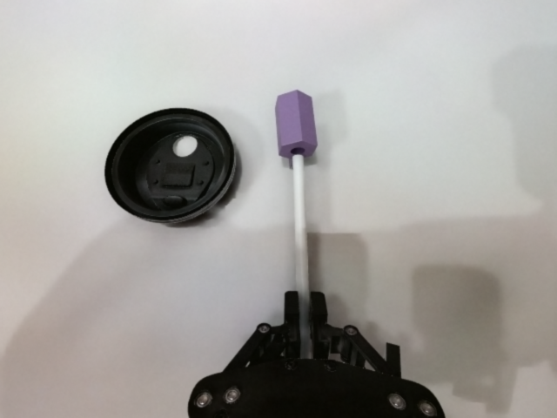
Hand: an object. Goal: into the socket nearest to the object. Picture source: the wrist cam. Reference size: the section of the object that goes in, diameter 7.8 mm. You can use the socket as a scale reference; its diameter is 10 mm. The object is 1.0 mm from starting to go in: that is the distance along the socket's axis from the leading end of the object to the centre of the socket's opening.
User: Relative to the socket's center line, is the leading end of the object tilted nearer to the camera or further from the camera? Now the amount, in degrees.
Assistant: 1° further

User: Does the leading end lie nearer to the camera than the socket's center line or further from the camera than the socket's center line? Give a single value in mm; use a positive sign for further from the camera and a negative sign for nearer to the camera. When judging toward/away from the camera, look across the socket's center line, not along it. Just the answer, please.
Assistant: 7

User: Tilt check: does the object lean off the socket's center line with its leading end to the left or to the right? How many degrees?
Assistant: 4° right
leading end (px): [298, 157]
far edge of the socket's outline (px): [298, 154]
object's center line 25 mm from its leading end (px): [298, 190]
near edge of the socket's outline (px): [297, 147]
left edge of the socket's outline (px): [290, 151]
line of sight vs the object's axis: 63°
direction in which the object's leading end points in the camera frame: [0.00, -0.96, 0.29]
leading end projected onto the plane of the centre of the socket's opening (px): [297, 155]
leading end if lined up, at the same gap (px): [297, 152]
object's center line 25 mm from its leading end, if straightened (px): [301, 190]
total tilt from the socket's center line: 4°
